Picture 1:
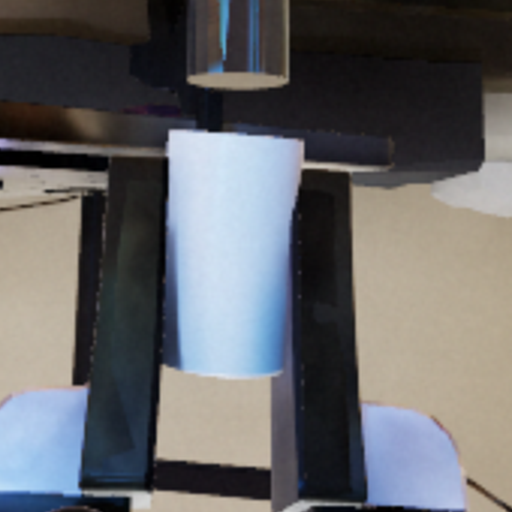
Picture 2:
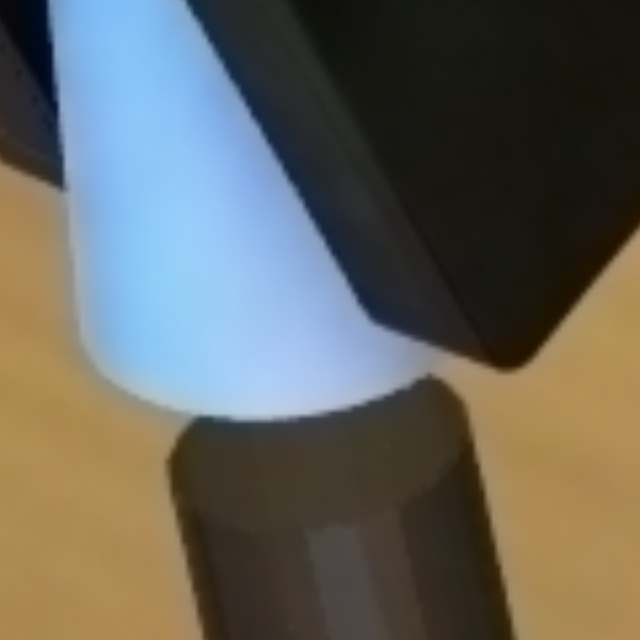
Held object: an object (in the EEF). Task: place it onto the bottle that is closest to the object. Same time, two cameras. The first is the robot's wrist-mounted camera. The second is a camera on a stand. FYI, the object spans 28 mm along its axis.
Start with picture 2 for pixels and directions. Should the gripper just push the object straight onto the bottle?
Not yet. Tilt the object's tail end 6° to the left, pivoting on its leading end. Then guide it straight on.
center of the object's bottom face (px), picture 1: (236, 136)
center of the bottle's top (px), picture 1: (237, 81)
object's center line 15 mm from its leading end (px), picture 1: (227, 257)
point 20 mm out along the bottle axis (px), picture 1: (235, 241)
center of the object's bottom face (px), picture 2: (281, 313)
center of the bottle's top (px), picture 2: (317, 444)
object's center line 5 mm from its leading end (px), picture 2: (271, 213)
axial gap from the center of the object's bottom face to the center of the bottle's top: 7 mm
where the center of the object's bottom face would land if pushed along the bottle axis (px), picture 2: (311, 450)
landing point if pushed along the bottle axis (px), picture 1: (237, 80)
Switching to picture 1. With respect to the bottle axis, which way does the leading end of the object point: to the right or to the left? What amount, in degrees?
3° right
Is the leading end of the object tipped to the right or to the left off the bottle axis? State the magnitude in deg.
3° right
